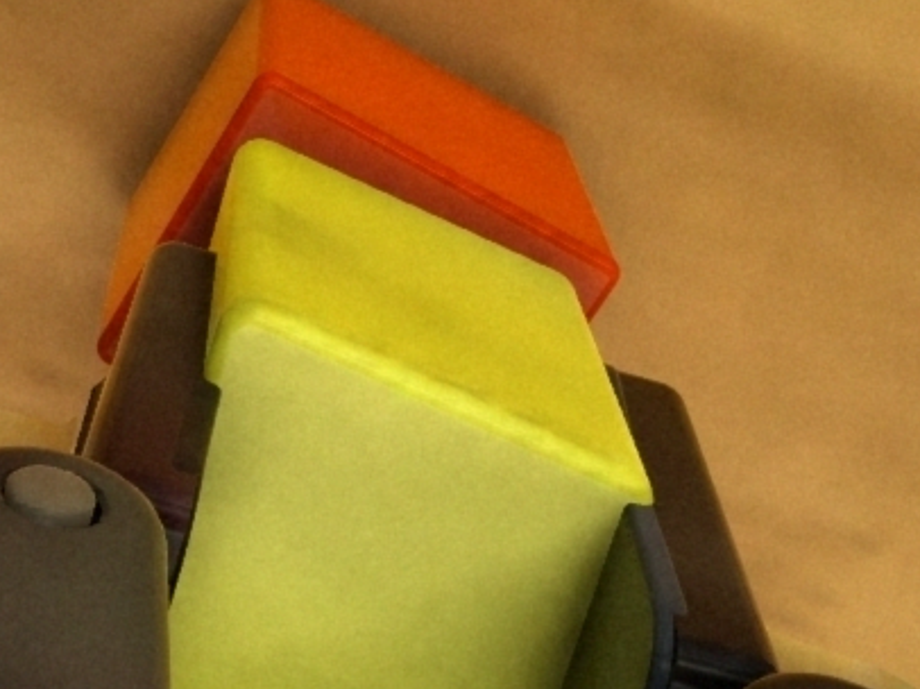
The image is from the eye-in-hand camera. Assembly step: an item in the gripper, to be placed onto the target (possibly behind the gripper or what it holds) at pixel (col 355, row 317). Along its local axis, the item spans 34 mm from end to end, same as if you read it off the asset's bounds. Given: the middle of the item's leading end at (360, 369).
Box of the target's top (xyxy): [87, 67, 633, 550]
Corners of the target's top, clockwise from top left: (267, 67), (633, 273), (437, 550), (87, 360)
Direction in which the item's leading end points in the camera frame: [0.07, -0.27, 0.96]
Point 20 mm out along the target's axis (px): (366, 438)
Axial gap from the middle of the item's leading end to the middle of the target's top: 1.6 mm
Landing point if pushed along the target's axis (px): (359, 360)

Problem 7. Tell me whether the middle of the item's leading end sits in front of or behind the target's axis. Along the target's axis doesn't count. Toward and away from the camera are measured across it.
Behind

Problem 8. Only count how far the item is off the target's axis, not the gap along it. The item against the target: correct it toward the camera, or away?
toward the camera

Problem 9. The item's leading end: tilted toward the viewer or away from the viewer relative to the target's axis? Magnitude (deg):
1.4° away
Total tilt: 1.5°
